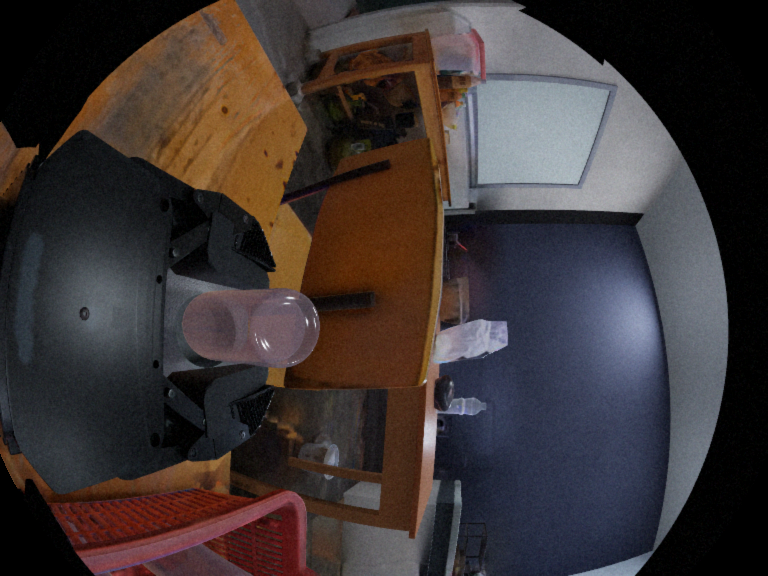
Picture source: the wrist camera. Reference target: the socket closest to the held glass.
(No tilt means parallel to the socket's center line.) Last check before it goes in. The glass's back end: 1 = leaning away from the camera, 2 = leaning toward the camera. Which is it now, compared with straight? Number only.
2
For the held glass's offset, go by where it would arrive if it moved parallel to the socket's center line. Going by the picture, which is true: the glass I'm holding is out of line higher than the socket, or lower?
higher
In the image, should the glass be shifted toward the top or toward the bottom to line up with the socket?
Toward the bottom
